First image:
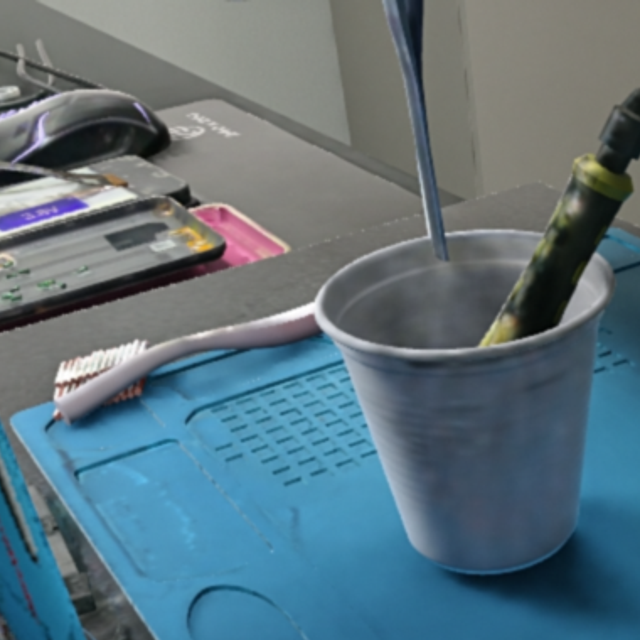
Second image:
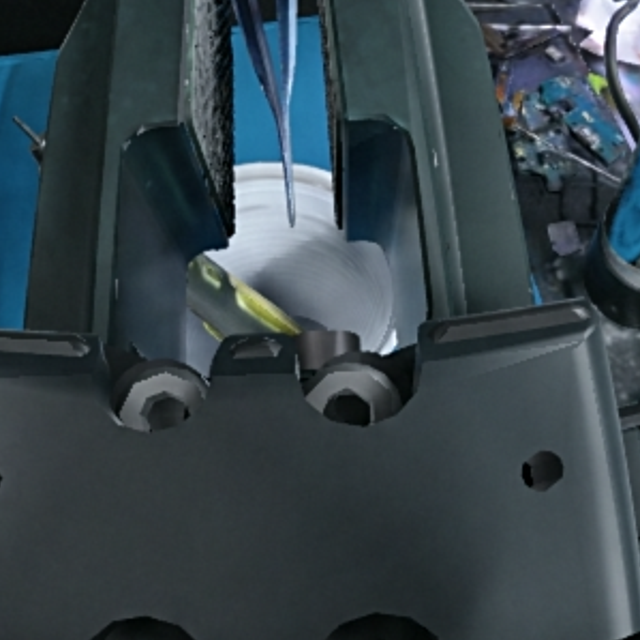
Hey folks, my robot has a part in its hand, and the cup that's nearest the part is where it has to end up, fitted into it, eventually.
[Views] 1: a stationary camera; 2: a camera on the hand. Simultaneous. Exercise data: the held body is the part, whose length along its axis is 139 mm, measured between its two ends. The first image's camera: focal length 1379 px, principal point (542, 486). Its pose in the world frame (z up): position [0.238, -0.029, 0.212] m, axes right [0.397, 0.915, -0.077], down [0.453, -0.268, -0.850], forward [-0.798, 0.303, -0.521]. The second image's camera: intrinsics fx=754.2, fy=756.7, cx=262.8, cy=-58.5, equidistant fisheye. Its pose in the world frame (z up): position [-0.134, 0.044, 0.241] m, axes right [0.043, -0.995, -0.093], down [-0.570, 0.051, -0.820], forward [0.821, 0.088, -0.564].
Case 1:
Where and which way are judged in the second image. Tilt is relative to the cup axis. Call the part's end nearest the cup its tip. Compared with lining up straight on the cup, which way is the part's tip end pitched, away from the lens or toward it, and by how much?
Away from the lens, 4°
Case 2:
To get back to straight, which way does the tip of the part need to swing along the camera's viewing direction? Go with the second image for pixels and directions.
Toward the camera
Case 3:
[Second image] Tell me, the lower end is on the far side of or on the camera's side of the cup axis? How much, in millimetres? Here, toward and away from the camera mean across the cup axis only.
far side, 8.3 mm
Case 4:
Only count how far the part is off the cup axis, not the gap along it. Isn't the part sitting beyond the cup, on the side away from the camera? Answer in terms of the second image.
Yes
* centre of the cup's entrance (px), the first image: (465, 285)
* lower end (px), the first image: (440, 257)
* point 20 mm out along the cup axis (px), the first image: (455, 202)
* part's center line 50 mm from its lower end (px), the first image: (404, 20)
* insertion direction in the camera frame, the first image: [0.08, 0.85, 0.52]
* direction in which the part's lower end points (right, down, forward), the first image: [0.11, 0.88, 0.47]
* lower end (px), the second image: (292, 213)
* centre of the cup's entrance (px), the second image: (260, 277)
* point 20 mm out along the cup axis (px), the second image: (250, 230)
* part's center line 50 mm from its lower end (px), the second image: (276, 66)
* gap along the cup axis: 12.2 mm
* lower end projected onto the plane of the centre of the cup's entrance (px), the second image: (296, 241)
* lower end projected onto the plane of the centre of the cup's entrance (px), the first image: (446, 308)
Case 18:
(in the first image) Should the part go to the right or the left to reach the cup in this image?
The right
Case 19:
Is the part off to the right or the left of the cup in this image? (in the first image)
The left
